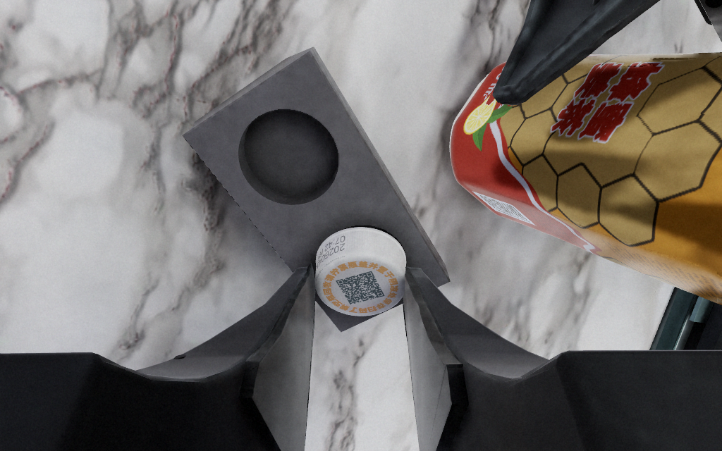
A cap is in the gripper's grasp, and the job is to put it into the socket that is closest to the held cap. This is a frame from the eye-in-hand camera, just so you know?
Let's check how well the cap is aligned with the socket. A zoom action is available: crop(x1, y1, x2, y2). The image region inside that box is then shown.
crop(290, 170, 470, 350)
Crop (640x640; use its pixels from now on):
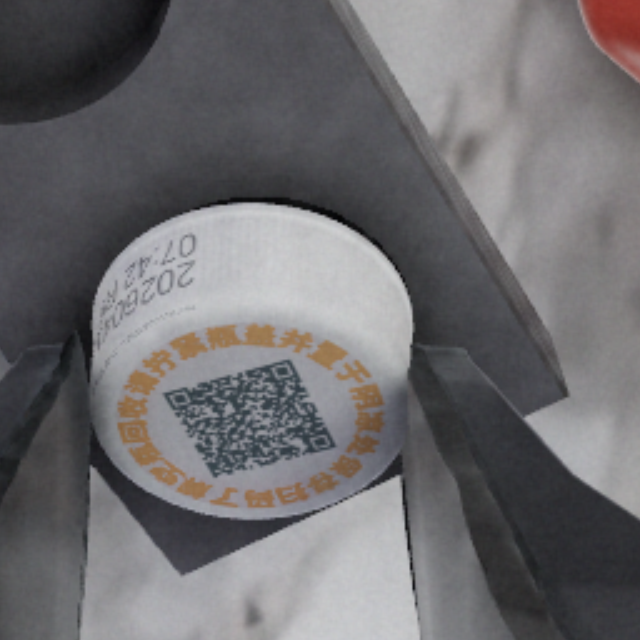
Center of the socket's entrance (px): [258, 334]
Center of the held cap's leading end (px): [252, 324]
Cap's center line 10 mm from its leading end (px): [251, 399]
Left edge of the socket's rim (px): [102, 334]
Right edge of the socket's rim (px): [414, 333]
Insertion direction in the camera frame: [0.00, -0.47, 0.88]
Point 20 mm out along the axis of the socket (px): [259, 457]
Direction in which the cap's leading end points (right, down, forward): [0.01, -0.63, 0.78]
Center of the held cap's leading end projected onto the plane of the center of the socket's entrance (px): [252, 299]
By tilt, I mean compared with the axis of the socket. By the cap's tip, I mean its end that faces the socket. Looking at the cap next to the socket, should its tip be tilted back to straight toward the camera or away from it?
Its tip should be tilted back away from the camera.
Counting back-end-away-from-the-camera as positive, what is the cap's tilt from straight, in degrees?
10.9 degrees
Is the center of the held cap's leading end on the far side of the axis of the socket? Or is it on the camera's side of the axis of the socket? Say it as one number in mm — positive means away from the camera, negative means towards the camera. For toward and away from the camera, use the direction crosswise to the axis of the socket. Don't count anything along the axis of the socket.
-4.1
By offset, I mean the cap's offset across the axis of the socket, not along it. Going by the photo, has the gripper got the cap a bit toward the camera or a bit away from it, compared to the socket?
A bit toward the camera, 4.1 mm.
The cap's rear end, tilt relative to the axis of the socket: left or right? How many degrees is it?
Left, 0.7 deg
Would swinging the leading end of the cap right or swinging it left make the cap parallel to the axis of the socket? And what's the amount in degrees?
Left, 0.7 deg
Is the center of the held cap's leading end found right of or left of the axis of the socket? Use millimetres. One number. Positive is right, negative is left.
-0.6
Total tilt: 10.9 deg
